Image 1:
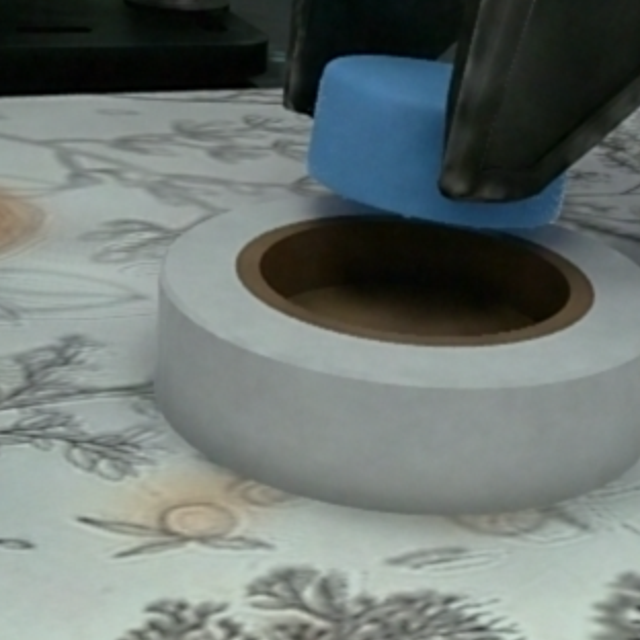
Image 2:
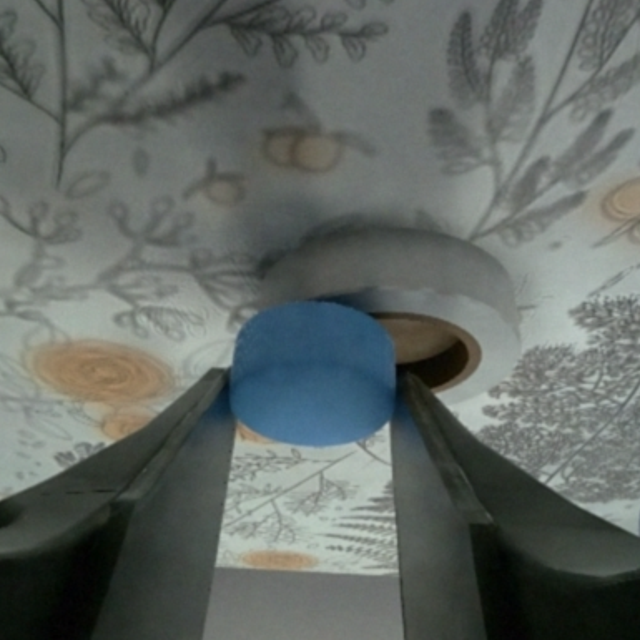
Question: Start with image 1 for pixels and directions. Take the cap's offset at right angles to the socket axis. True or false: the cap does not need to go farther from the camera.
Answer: True

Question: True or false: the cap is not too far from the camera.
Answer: False

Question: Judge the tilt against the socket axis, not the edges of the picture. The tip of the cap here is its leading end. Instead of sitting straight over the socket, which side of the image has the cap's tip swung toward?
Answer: Left

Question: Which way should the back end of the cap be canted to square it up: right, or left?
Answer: It should be canted left.

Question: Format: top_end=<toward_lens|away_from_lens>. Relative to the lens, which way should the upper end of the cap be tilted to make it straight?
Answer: top_end=toward_lens

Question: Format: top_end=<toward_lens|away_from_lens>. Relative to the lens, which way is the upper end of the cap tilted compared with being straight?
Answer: top_end=away_from_lens

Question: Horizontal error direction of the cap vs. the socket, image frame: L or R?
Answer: R

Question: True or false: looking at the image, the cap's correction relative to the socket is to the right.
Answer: False
